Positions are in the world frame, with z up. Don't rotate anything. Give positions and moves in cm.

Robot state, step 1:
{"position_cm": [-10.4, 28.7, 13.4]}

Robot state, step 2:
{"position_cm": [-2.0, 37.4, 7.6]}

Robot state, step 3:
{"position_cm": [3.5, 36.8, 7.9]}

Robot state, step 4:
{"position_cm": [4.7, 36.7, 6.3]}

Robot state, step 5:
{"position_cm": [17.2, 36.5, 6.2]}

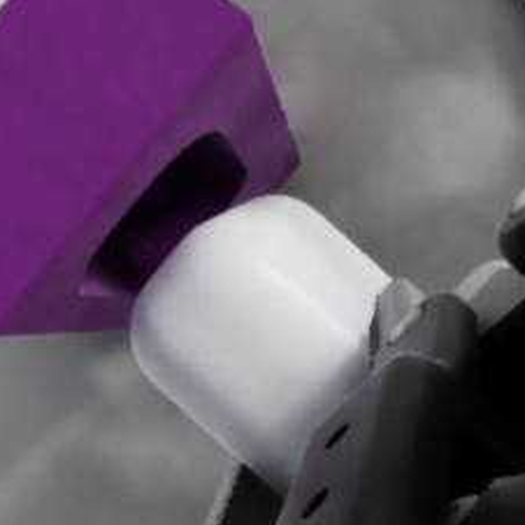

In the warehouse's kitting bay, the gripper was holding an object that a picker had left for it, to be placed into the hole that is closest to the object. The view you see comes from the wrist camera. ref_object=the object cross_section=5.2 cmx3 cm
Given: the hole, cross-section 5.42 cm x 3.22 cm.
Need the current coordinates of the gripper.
[17.2, 36.5, 6.2]
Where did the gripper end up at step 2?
[-2.0, 37.4, 7.6]
